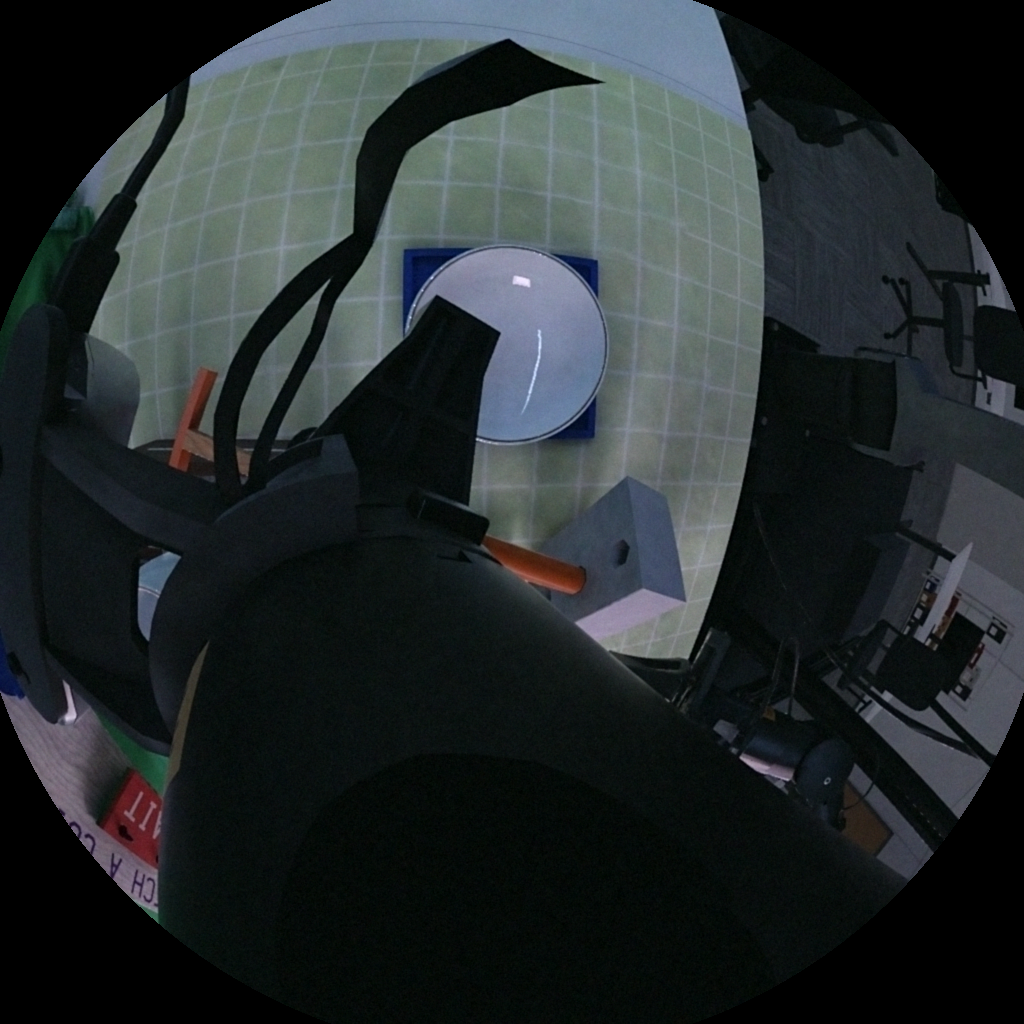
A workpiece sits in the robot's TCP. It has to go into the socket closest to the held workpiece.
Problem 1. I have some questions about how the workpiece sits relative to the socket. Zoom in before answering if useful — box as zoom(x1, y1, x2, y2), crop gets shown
zoom(460, 480, 630, 650)
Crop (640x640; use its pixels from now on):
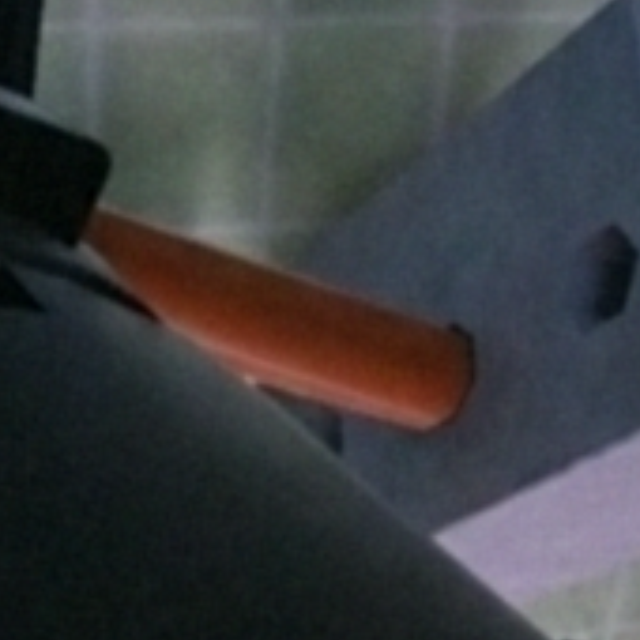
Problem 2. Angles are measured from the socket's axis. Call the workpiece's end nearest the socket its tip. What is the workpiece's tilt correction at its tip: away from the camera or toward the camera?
The tip needs 8.6° toward the camera.
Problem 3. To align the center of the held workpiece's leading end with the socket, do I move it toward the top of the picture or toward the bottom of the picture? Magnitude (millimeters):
up, 1 mm
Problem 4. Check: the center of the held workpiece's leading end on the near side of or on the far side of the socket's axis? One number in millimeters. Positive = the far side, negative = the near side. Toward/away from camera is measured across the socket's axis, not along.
-13
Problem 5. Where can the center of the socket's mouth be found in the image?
(442, 376)
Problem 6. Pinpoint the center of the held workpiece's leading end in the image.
(435, 377)
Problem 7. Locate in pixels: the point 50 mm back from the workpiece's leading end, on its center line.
(184, 296)
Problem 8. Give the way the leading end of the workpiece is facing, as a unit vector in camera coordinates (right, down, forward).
[0.81, 0.33, 0.48]
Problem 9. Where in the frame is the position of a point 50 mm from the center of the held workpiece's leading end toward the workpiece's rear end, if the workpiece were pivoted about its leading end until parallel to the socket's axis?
(163, 289)
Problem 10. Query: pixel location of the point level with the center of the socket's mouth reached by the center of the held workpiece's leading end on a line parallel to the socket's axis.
(480, 391)
